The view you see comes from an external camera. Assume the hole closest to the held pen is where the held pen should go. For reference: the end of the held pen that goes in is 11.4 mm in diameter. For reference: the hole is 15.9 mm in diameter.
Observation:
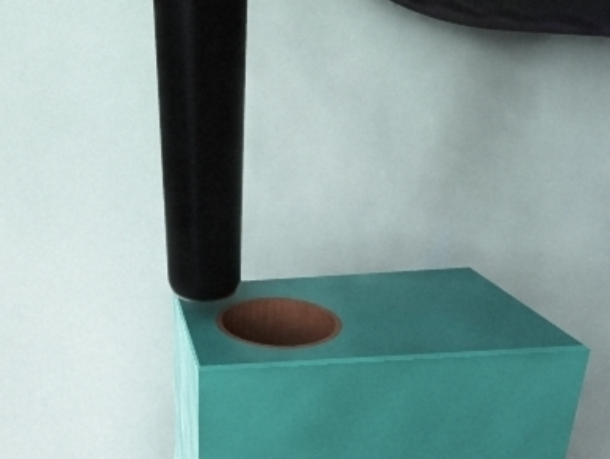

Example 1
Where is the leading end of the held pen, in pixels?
(204, 296)

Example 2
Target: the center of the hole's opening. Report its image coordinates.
(277, 321)

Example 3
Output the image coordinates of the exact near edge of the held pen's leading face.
(202, 308)

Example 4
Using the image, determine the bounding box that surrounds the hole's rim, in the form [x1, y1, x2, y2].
[221, 299, 335, 345]

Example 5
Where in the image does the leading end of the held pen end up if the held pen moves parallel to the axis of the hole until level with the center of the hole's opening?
(204, 305)

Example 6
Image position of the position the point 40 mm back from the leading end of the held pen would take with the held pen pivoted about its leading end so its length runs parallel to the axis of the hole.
(203, 20)

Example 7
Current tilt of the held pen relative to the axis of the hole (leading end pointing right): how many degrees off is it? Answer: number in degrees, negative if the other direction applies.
0.8

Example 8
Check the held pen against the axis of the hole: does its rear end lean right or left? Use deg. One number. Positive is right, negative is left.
-0.8

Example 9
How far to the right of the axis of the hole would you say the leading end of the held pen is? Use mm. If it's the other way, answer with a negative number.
-10.7

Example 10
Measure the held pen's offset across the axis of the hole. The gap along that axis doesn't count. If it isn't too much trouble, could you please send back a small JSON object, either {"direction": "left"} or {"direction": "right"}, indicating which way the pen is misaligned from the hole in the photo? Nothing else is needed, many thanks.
{"direction": "left"}

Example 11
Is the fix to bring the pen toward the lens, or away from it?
Toward the lens, 5.1 mm.

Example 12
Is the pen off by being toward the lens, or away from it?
Away from the lens, 5.1 mm.
